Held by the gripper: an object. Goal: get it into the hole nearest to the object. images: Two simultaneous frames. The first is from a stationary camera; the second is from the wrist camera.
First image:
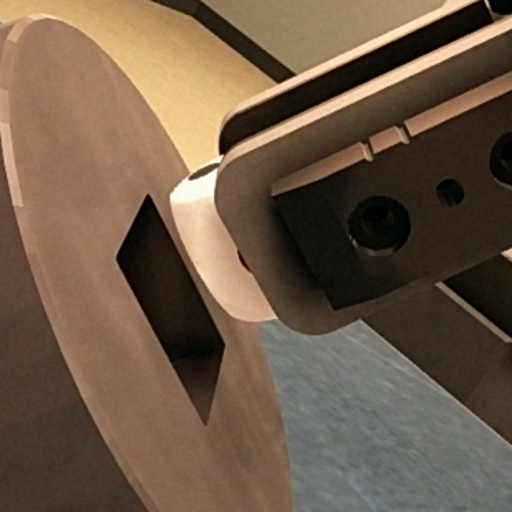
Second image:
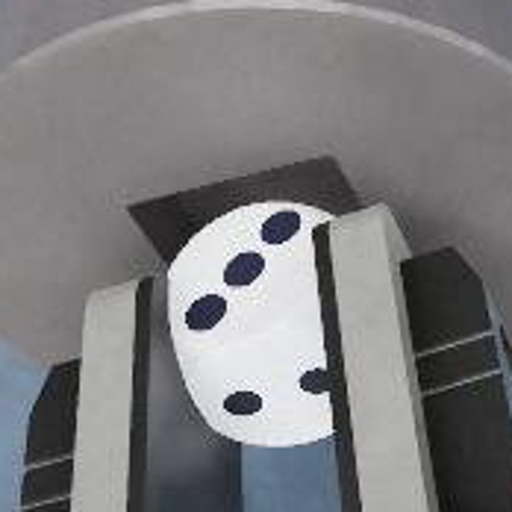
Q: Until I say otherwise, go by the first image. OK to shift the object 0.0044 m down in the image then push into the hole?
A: Not yet. Tilt the object's tail end 6 deg down in the image and 3 deg toward the camera, pivoting on its leading end. Then make that move, and guide it straight in.

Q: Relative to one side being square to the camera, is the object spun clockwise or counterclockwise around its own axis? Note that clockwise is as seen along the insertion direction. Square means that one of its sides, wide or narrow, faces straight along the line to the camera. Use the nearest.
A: counterclockwise
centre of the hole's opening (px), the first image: (176, 306)
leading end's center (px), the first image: (204, 256)
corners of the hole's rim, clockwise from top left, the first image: (148, 191), (225, 344), (206, 429), (114, 258)
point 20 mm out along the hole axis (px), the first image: (334, 251)
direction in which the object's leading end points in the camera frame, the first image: [-0.90, 0.43, -0.01]
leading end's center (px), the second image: (274, 258)
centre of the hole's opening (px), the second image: (269, 245)
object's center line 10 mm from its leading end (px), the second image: (278, 337)
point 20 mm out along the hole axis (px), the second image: (264, 415)
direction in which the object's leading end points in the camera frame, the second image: [-0.05, -0.61, 0.79]
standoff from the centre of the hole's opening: 0.0050 m
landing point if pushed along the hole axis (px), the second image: (275, 218)
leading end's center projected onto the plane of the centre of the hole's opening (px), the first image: (164, 270)

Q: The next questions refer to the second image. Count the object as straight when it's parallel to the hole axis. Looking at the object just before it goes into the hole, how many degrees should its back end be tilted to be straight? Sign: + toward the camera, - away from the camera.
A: -6°

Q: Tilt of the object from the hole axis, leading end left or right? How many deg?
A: 3 deg left

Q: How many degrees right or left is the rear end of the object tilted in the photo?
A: 3° right.
